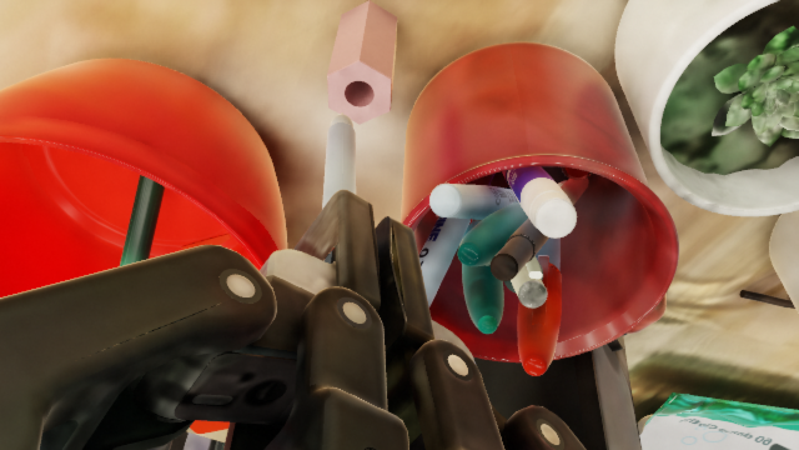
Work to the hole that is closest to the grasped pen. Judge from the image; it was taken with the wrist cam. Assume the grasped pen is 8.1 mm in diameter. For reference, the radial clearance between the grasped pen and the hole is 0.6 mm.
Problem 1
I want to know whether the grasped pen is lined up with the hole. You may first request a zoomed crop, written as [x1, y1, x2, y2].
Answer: [280, 50, 410, 180]
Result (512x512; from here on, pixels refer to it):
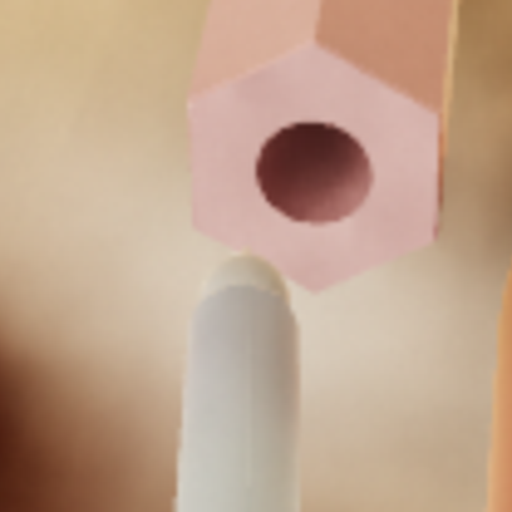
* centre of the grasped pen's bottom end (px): [246, 250]
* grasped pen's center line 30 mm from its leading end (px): [240, 442]
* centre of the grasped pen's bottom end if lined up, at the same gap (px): [304, 234]
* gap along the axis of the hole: 9 mm
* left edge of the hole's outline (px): [256, 162]

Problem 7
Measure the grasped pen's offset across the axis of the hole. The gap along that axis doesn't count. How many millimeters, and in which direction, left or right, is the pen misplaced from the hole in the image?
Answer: 4 mm, left
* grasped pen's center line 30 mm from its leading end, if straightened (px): [202, 484]
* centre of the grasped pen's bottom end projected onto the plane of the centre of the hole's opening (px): [257, 189]

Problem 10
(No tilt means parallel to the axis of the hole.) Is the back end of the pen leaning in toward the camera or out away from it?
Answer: toward

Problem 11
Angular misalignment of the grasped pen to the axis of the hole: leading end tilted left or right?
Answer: left
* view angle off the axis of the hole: 31°
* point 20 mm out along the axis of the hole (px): [292, 313]
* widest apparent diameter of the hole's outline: 117 px
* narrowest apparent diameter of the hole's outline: 101 px
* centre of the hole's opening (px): [314, 173]

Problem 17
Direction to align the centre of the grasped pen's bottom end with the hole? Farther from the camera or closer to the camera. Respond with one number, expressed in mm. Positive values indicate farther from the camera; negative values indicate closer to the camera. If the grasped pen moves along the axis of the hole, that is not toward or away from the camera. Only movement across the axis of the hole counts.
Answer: -2
